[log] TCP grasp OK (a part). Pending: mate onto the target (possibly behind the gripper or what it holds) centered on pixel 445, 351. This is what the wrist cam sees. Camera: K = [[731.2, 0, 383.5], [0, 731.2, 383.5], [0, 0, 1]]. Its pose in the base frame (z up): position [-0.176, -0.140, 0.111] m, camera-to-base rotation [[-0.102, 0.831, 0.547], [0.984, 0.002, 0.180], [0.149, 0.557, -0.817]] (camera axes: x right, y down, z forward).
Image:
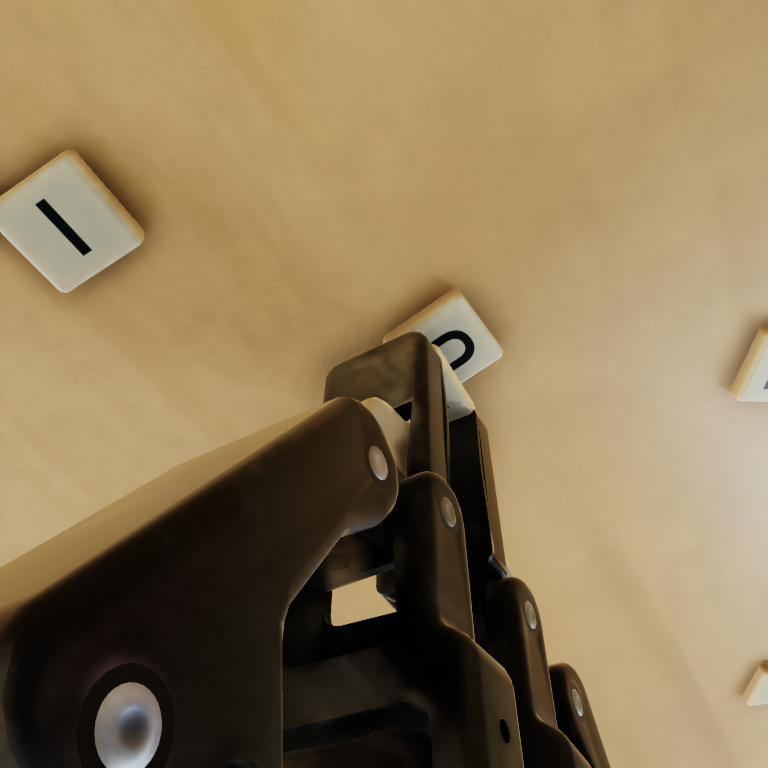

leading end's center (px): (413, 389)
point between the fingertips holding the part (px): (409, 396)
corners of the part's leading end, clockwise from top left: (349, 372), (435, 339), (476, 405), (394, 433)
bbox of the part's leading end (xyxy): [349, 339, 476, 433]
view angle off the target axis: 34°
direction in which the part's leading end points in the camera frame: [0.06, -0.67, 0.74]
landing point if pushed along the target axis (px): (407, 369)
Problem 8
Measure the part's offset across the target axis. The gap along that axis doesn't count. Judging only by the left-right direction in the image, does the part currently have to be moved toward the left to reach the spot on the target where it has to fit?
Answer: No
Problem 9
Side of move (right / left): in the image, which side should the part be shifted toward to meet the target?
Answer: Right
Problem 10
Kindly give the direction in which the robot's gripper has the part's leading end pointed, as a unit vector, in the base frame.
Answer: [-0.15, 0.20, -0.97]
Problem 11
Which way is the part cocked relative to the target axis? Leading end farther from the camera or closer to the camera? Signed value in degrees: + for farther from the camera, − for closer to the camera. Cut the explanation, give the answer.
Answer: -3
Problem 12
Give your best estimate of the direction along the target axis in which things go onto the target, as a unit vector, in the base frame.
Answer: [0.00, 0.00, -1.00]
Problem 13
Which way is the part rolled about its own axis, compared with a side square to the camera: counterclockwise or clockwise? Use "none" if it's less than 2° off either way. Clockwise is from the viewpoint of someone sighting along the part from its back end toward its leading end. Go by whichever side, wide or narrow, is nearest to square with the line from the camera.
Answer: counterclockwise
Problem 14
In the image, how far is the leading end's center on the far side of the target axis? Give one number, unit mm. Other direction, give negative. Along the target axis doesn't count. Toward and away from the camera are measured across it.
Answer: 0.9
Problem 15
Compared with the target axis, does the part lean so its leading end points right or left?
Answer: right
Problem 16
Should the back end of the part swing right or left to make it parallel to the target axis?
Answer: right
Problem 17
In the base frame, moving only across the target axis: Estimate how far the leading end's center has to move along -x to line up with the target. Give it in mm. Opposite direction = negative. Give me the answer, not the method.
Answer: 4.4
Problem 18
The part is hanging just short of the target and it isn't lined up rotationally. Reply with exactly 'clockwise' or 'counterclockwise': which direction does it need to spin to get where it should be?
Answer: counterclockwise
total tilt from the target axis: 14°
